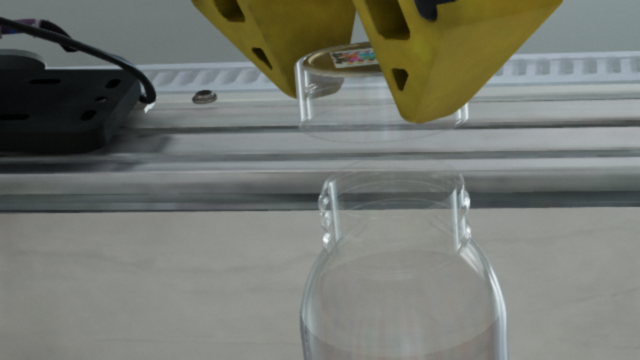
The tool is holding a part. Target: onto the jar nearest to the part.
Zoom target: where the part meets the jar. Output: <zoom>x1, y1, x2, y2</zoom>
<zoom>220, 20, 530, 330</zoom>
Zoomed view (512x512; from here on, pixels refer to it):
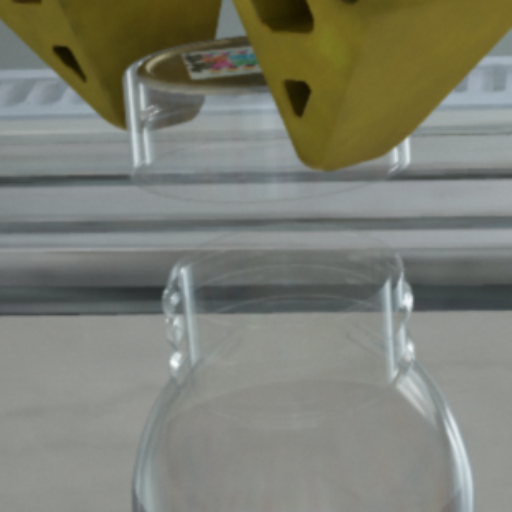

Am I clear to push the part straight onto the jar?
Not yet. Swing the part's tail end 9° towards the camera, pivoting on its bottom. Shift the part 0.7 mm right and 1.9 mm towards the camera. Then push it straight on.
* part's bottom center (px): (270,165)
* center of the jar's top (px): (284,272)
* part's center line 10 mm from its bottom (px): (265,94)
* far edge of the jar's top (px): (280,222)
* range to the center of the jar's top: 29.3 cm
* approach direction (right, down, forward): [0.10, 0.90, 0.43]
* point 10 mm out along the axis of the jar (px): (279,207)
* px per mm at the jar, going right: 7.1
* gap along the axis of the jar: 15.5 mm
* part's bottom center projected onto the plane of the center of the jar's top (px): (278,266)
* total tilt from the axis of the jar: 9°
